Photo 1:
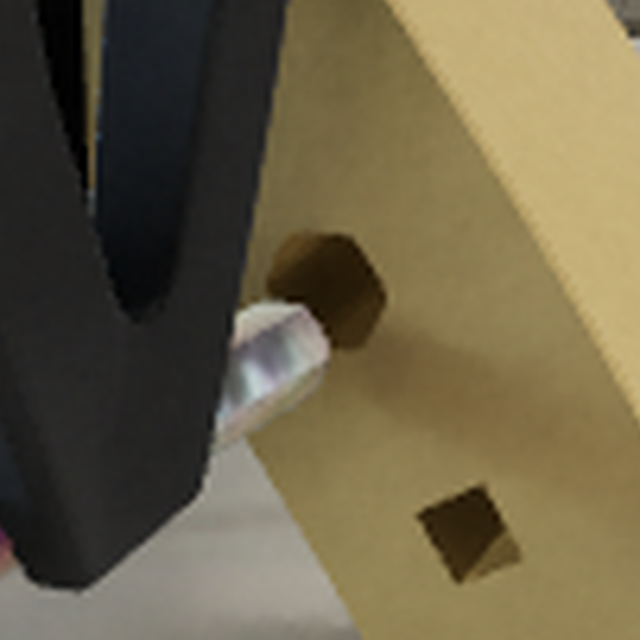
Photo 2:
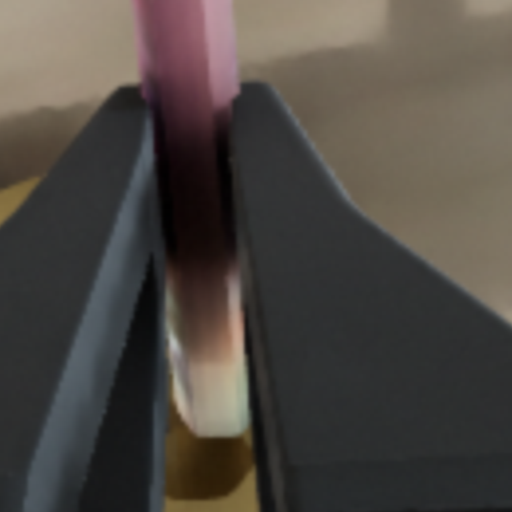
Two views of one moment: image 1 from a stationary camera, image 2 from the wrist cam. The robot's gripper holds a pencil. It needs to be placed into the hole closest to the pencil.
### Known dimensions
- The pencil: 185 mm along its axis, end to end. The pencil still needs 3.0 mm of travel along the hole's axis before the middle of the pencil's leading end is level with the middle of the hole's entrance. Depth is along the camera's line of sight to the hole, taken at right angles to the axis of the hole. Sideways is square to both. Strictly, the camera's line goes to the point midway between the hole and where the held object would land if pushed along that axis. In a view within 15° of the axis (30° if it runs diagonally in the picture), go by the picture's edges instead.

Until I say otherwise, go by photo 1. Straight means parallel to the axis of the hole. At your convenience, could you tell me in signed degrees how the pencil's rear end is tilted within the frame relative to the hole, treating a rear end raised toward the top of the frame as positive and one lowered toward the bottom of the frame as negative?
+6°

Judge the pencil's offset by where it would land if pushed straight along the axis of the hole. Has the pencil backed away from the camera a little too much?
Yes

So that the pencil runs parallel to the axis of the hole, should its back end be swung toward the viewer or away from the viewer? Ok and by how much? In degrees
away, 4°
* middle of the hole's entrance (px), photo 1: [325, 291]
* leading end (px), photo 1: [288, 348]
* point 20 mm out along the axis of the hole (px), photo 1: [186, 401]
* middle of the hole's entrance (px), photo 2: [200, 461]
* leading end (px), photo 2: [219, 409]
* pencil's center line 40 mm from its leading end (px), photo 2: [189, 82]
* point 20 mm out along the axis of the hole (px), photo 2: [183, 291]
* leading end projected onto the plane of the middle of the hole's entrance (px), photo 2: [222, 433]
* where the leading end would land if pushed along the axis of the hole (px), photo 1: [307, 332]
